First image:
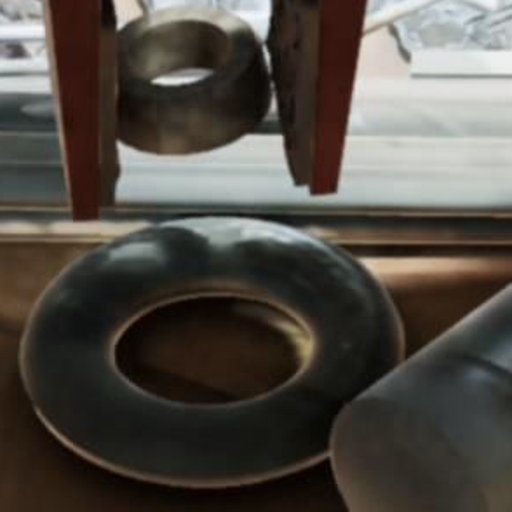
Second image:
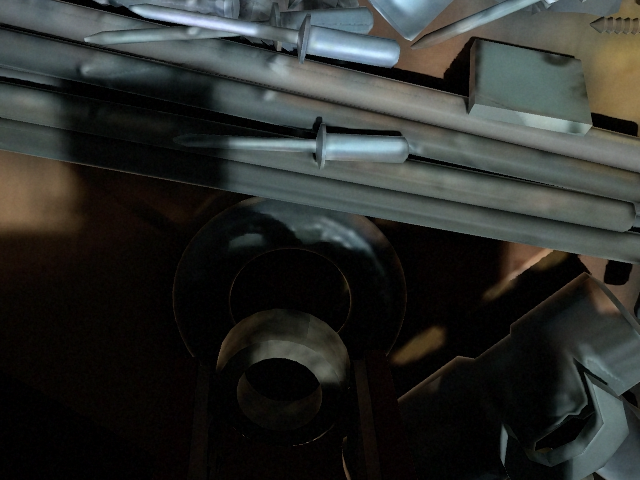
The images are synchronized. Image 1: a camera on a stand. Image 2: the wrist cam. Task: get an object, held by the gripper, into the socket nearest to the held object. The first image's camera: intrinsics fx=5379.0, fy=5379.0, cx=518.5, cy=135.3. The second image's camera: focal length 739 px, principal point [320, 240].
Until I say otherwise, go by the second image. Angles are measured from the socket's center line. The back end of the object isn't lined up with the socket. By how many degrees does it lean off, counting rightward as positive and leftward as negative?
-5°
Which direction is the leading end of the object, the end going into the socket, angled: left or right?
right
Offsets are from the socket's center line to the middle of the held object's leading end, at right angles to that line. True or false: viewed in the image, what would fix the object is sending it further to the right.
True
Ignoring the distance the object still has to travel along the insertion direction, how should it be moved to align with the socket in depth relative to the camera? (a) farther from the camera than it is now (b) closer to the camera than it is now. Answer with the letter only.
a
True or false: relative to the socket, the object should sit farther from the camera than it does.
True
